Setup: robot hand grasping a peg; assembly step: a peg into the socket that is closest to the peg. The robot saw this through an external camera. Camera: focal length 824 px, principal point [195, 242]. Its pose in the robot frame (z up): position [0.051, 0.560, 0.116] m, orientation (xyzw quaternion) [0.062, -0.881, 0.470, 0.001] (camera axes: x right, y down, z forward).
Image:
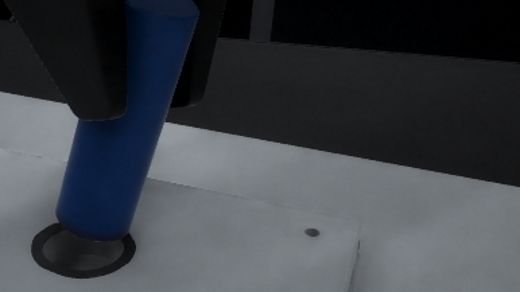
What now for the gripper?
Swing the peg's top 13.8 deg left and 3.2 deg away from the camera, pivoting on its leading end. Move the peg 2.0 mm left and 3.7 mm toward the camera. Then slide it straight in.
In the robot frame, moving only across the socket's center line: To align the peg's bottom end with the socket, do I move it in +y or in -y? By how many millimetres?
4.1 mm +y
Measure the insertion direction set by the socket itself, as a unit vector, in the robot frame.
[0.00, 0.00, -1.00]
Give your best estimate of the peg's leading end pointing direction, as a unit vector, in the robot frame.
[0.25, 0.00, -0.97]
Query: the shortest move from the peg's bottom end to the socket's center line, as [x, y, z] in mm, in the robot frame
[1.1, 4.1, 0.0]
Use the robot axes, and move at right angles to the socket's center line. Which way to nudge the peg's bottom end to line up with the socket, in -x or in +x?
+x
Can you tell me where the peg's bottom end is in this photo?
[92, 219]
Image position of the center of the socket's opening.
[83, 246]
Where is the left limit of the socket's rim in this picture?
[41, 246]
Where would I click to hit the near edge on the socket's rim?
[83, 270]
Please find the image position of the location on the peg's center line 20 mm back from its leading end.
[116, 139]
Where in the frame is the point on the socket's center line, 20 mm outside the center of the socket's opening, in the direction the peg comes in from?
[81, 162]
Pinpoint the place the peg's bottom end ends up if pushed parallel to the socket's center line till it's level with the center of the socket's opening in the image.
[92, 236]
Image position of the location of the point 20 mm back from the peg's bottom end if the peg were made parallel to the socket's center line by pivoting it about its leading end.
[91, 134]
